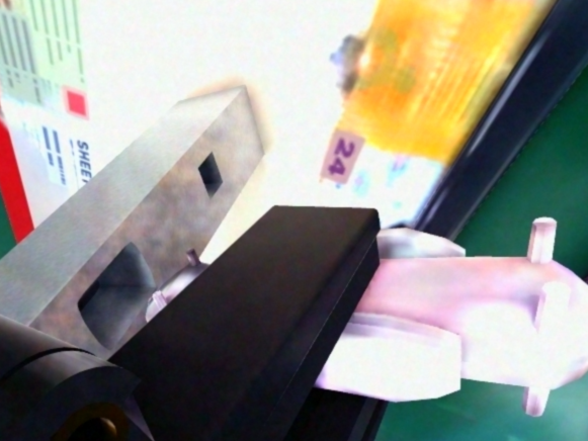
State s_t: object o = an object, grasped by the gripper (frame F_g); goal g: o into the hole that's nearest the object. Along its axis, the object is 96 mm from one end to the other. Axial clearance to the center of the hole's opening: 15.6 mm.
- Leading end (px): (158, 297)
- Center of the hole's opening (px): (121, 294)
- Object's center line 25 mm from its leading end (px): (232, 301)
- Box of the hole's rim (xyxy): [72, 236, 158, 356]
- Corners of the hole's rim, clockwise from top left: (131, 236), (158, 284), (109, 356), (72, 306)
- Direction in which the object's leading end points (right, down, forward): [-0.86, -0.03, 0.52]
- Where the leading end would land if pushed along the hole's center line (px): (117, 295)
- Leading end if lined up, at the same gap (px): (161, 295)
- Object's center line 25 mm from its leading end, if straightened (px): (234, 299)

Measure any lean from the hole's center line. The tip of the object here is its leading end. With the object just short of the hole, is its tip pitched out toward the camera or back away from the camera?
Back away from the camera

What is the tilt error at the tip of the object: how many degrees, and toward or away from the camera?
2° away from the camera

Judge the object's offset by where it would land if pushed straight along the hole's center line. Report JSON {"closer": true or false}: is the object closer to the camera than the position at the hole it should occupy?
{"closer": true}

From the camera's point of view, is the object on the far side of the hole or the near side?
The near side

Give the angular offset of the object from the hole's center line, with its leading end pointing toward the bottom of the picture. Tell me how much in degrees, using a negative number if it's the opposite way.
-1
